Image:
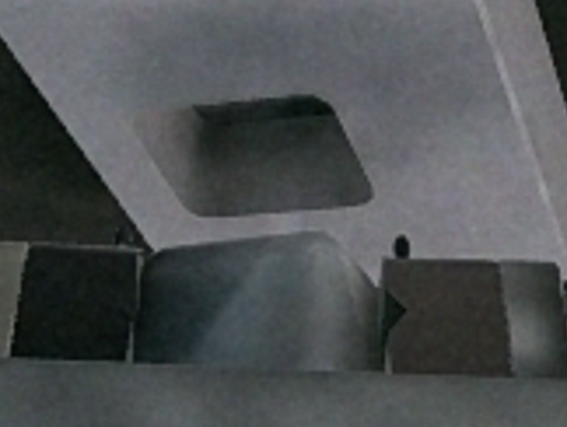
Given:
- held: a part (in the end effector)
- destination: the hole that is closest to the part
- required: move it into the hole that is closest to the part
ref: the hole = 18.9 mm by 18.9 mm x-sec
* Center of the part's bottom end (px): (267, 267)
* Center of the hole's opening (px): (254, 160)
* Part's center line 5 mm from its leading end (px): (265, 319)
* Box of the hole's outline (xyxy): [122, 91, 380, 220]
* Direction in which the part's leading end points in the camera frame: [0.06, -0.88, 0.47]
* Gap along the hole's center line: 10.8 mm
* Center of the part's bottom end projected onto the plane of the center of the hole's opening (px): (277, 163)
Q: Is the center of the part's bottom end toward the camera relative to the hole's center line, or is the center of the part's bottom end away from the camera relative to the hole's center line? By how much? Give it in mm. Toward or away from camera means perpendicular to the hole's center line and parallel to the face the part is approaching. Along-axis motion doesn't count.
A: Away, 0.2 mm
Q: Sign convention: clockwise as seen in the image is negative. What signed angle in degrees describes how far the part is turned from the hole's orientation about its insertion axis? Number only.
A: 4
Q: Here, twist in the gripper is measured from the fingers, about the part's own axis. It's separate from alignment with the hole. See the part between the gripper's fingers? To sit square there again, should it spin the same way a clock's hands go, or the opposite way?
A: It should spin the same way as a clock's hands, by 22°.
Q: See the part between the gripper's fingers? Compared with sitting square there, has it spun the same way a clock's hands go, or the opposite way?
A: It has spun the opposite way to a clock's hands, by 22°.
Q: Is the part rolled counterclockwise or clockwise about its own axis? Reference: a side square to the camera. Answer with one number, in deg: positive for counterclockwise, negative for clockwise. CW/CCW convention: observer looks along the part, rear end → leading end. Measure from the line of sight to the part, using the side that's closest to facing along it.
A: 22
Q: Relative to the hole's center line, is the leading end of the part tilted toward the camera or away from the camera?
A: Toward
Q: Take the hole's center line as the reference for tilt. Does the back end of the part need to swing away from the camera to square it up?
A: No
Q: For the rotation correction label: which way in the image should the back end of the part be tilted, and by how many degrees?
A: Left, 3°
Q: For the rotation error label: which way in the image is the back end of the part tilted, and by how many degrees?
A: Right, 3°
